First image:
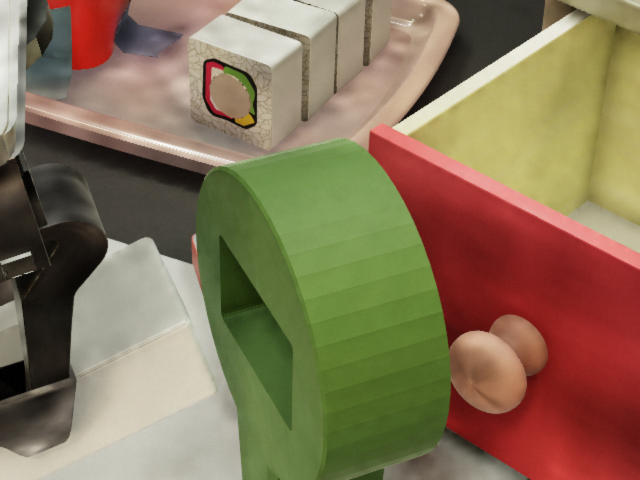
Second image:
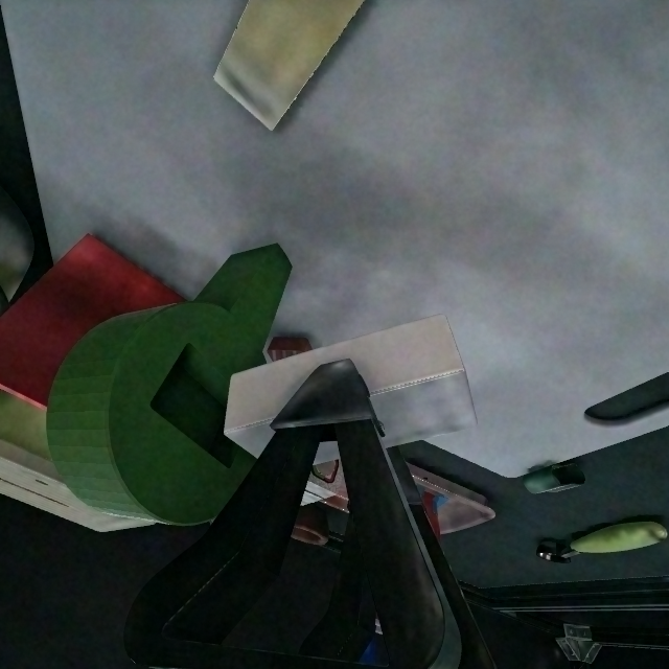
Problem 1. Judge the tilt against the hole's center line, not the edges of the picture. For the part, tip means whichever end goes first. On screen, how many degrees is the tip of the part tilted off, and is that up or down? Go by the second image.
13°, down

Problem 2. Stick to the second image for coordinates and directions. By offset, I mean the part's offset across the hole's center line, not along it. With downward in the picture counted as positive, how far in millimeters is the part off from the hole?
+7.2 mm

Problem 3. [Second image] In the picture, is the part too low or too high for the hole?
It's too low in the picture.

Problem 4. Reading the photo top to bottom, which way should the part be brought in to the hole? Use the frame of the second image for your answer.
Toward the top

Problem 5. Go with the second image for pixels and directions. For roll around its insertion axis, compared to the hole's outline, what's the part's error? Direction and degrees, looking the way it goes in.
Counterclockwise 7°

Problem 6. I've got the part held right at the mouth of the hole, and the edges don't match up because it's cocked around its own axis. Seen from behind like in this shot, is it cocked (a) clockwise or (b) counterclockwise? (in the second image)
b

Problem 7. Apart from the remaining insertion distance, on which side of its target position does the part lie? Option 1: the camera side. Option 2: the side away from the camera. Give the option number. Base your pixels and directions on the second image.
2

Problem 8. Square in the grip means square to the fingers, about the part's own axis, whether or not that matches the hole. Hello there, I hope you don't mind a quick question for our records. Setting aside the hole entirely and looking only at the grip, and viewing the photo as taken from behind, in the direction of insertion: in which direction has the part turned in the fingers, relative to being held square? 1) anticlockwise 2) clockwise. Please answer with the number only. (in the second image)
1

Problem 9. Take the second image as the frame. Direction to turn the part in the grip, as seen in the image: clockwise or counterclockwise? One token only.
clockwise

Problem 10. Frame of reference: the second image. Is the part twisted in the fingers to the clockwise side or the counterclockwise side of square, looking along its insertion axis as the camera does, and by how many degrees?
the counterclockwise side, 6 degrees

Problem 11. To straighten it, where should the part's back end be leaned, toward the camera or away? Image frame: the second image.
It should be leaned toward the camera.

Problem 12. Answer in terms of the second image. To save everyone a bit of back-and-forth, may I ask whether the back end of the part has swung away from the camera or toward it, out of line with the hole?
Away
